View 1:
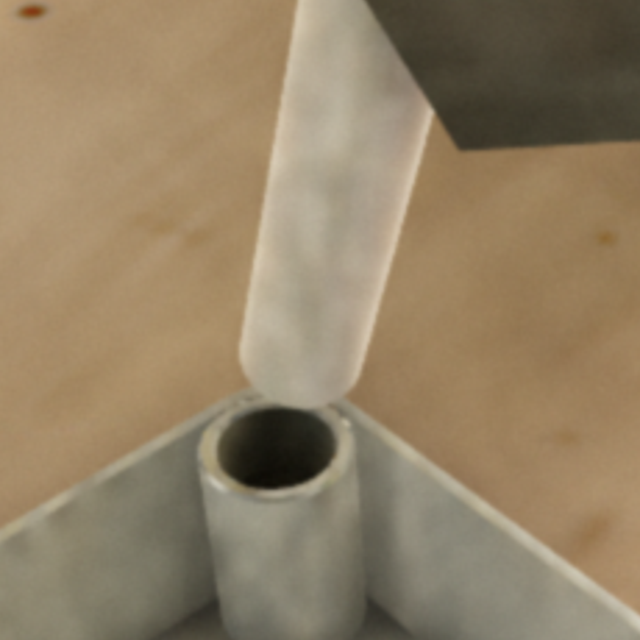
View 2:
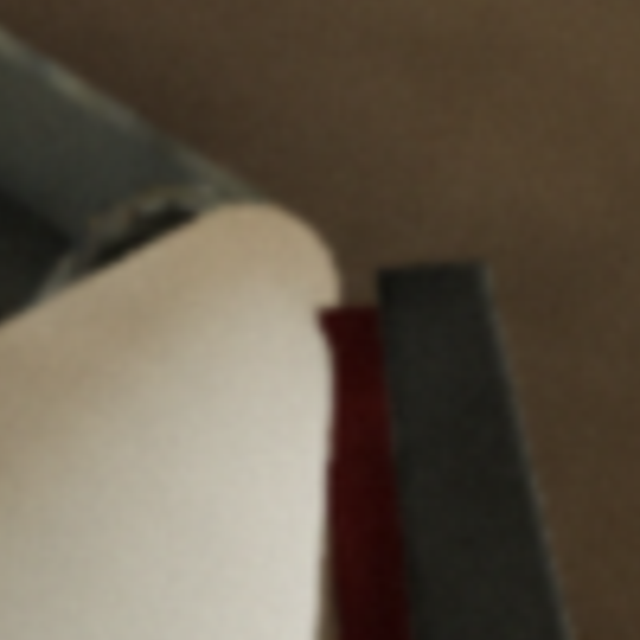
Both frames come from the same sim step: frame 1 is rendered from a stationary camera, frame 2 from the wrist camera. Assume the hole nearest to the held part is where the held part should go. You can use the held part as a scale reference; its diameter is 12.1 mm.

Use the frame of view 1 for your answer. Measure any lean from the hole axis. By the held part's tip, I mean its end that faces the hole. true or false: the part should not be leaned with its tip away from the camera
true
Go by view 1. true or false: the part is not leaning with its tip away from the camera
false
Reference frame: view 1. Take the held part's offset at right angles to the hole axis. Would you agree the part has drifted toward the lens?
No
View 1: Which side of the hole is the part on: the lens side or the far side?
the far side
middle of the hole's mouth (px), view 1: (275,445)
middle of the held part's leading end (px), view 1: (300,356)
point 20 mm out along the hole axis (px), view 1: (259,292)
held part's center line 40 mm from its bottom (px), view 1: (354,113)
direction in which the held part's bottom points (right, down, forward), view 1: [-0.05, 0.49, 0.87]
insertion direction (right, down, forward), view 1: [0.12, 0.76, 0.64]
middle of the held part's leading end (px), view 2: (248,292)
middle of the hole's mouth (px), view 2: (179,288)
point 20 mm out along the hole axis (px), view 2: (243,219)
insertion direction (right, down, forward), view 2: [-0.10, 0.30, 0.95]
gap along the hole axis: 10.4 mm
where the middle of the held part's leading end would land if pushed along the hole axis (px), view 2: (214,325)
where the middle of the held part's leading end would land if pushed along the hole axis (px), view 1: (307,433)
